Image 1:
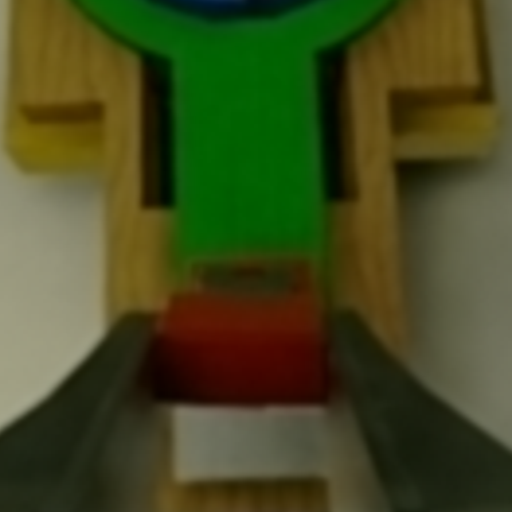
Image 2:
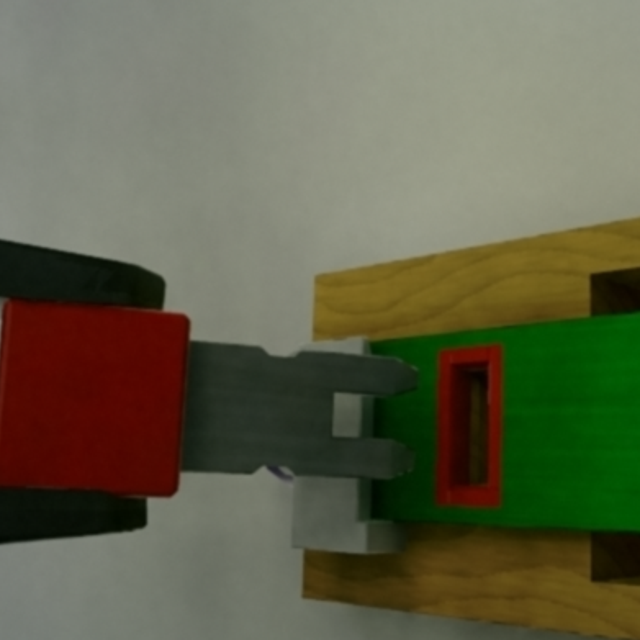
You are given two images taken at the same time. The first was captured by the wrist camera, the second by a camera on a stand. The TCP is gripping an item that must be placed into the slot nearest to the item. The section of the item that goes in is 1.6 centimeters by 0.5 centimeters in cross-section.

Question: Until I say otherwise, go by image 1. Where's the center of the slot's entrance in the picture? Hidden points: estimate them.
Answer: (252, 289)

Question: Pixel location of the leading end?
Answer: (249, 274)

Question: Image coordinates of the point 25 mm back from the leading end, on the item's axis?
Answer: (245, 313)

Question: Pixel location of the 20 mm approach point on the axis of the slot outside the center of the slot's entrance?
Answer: (248, 266)

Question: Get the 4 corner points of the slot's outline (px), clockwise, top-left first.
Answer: (203, 273), (299, 269), (301, 305), (204, 308)

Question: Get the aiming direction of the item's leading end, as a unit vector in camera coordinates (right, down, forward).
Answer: [0.05, -0.13, 0.99]

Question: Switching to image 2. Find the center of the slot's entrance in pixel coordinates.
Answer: (468, 425)

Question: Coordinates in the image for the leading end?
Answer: (414, 419)

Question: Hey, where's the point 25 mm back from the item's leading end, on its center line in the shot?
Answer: (230, 408)

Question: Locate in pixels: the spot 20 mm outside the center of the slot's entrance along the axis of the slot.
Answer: (371, 416)

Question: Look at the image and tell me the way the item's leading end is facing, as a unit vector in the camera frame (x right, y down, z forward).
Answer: [0.91, 0.09, 0.40]

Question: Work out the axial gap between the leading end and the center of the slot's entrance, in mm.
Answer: 12

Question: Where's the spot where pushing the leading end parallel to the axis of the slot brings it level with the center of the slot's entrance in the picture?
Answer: (470, 424)

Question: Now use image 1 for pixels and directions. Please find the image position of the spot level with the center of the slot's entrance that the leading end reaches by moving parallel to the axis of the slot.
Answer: (251, 287)

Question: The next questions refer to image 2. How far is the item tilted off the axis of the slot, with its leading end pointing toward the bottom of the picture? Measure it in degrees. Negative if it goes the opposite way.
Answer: -2.1

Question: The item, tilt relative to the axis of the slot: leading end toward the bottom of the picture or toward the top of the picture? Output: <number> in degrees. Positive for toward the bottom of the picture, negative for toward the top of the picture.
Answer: -2.1

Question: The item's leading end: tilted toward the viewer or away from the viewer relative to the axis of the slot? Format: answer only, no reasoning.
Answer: toward

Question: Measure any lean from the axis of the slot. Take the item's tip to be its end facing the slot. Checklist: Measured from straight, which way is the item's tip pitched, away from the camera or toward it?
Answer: The tip is pitched 25.0° toward the camera.

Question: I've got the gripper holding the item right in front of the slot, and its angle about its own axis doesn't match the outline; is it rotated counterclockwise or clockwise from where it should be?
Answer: It's rotated 3.1° clockwise from where it should be.

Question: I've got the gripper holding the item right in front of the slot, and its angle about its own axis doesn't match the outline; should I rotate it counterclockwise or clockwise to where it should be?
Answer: Rotate it 3.1° counterclockwise.

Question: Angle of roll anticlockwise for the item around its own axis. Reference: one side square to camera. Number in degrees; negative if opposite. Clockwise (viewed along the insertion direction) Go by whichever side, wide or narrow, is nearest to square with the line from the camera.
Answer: 1.5

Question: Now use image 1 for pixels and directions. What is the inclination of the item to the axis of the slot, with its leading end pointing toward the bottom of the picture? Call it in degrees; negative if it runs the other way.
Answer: -25.1

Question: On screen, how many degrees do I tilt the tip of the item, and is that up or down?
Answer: 25.1°, down
